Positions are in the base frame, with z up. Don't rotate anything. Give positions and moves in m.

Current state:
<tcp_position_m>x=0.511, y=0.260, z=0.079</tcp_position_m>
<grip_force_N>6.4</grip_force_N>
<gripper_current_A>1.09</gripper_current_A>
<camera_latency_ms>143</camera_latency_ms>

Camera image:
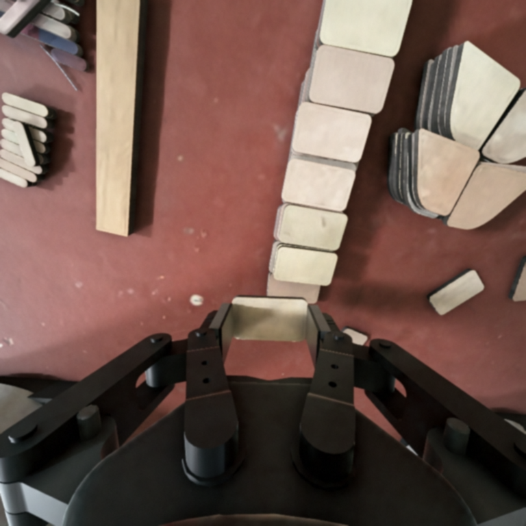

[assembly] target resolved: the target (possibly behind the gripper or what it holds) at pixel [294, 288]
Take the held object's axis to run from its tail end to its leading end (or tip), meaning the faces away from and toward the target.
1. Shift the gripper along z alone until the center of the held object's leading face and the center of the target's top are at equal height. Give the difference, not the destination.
x=0.000, y=0.000, z=-0.063
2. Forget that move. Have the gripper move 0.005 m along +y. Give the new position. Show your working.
Now at x=0.511, y=0.260, z=0.079
Move by x=0.000, y=0.005, z=0.000
x: 0.511 + 0.000 = 0.511
y: 0.260 + 0.005 = 0.265
z: 0.079 + 0.000 = 0.079
So: x=0.511, y=0.265, z=0.079
